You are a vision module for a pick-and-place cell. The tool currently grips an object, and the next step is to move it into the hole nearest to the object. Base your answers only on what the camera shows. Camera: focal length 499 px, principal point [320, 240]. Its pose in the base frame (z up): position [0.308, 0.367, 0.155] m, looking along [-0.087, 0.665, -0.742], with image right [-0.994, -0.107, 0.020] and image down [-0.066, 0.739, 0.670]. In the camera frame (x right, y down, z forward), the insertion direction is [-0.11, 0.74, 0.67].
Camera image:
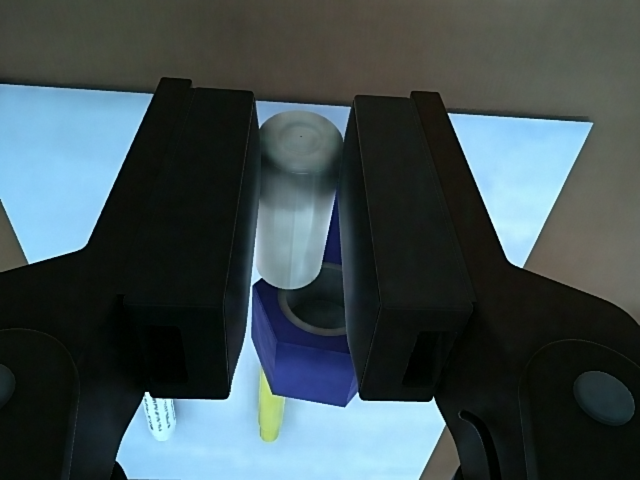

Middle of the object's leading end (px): [288, 261]
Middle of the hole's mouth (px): [326, 296]
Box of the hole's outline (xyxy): [285, 267, 366, 328]
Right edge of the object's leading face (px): [321, 265]
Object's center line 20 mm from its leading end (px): [293, 207]
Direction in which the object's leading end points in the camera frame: [-0.10, 0.57, 0.82]
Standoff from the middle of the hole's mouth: 14.9 mm
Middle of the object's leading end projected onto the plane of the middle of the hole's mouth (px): [284, 303]
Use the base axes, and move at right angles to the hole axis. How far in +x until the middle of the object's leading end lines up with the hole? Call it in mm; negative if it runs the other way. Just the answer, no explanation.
-10.6
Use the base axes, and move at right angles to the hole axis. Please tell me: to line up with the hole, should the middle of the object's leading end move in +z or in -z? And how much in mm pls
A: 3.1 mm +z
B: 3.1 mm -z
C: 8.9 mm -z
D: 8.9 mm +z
B
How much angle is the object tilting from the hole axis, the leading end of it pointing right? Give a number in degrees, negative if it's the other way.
-1
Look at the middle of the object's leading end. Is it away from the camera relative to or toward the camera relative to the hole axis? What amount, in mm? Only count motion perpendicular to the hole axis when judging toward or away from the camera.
Toward, 4.1 mm
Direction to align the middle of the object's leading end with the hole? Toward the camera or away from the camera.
Away
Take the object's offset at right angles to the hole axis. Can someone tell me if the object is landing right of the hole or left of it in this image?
It's landing left of it.
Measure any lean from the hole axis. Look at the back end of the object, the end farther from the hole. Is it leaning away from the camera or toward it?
Toward it
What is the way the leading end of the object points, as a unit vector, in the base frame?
[0.00, 0.97, -0.23]
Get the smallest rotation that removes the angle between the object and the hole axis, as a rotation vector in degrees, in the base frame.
[13, 0, 0]
